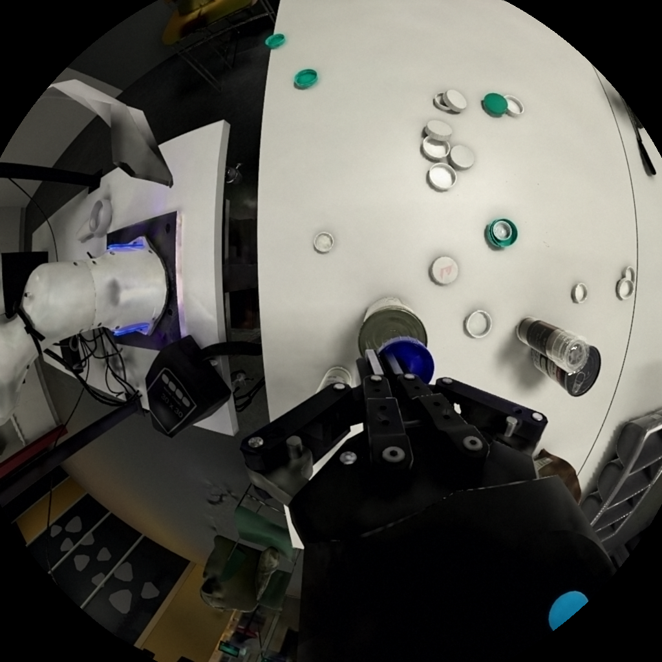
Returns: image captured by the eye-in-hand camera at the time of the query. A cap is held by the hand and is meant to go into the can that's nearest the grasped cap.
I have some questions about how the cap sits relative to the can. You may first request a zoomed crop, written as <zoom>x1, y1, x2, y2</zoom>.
<zoom>310, 260, 470, 420</zoom>
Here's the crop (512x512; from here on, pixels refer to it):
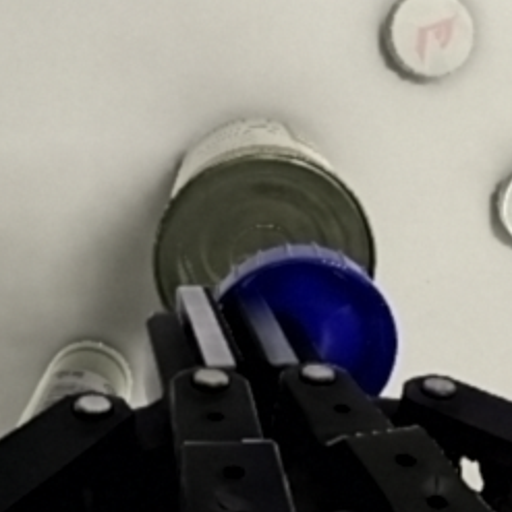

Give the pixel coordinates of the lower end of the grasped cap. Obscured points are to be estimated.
[295, 329]

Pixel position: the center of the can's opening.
[265, 263]

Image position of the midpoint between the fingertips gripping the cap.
[212, 335]

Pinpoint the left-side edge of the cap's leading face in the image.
[204, 344]

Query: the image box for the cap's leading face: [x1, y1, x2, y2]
[204, 241, 385, 408]

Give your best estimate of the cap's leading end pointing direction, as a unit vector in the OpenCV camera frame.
[0.18, -0.29, 0.94]

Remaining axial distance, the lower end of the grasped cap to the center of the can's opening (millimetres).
98.2 mm

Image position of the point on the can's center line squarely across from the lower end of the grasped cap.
[281, 390]

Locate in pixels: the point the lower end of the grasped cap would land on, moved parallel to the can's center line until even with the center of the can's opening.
[272, 221]

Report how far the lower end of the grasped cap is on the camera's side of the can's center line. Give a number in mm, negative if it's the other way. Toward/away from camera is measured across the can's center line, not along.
13.7

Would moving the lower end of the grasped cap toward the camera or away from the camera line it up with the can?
away

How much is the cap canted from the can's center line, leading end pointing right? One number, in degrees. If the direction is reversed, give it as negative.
0.0
